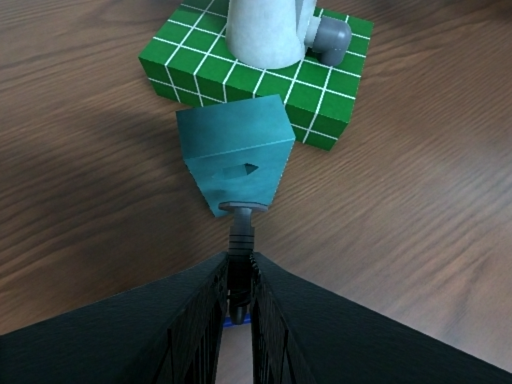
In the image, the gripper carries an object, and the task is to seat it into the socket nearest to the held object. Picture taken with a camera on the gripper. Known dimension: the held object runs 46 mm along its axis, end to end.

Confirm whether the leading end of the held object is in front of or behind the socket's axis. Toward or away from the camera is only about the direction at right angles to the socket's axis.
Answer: In front
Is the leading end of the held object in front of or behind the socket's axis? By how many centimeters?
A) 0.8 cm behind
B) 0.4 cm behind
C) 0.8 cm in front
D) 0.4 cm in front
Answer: C
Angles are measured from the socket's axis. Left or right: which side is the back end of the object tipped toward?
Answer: Left
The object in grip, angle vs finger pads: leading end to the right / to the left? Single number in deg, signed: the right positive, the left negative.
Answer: 1
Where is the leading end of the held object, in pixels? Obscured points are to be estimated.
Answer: (243, 203)
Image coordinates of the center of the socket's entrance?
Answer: (235, 172)
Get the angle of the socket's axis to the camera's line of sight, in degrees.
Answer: 64 deg
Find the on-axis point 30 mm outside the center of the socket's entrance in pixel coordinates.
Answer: (250, 229)
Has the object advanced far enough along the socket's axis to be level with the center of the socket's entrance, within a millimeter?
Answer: No
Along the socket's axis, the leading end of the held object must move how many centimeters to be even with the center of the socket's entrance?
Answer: 2.0 cm
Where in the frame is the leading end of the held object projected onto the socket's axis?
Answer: (244, 208)
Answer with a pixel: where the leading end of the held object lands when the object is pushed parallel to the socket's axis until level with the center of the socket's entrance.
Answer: (233, 164)
